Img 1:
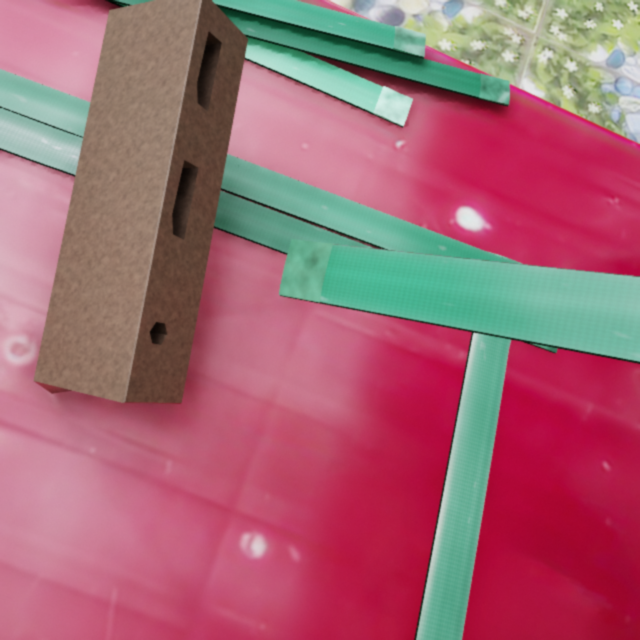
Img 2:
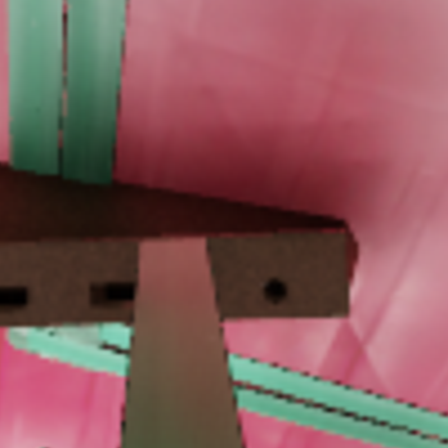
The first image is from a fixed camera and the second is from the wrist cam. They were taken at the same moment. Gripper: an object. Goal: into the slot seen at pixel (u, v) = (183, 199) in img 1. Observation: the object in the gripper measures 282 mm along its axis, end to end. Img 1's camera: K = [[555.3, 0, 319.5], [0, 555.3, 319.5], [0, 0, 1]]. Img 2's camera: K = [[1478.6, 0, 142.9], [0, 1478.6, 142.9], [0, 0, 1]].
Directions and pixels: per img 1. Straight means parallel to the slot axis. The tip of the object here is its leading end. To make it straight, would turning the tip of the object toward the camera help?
Yes

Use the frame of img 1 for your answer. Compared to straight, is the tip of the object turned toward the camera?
No

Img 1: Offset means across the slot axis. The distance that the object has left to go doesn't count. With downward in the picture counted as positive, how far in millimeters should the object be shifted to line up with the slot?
-17 mm

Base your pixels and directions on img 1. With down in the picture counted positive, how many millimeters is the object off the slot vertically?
17 mm

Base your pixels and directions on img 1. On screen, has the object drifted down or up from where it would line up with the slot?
Down

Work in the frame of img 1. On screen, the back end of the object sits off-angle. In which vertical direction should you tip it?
Up

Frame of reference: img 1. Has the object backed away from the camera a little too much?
Yes

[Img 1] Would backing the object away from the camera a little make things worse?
Yes

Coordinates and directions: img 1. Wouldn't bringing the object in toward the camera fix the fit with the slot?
Yes
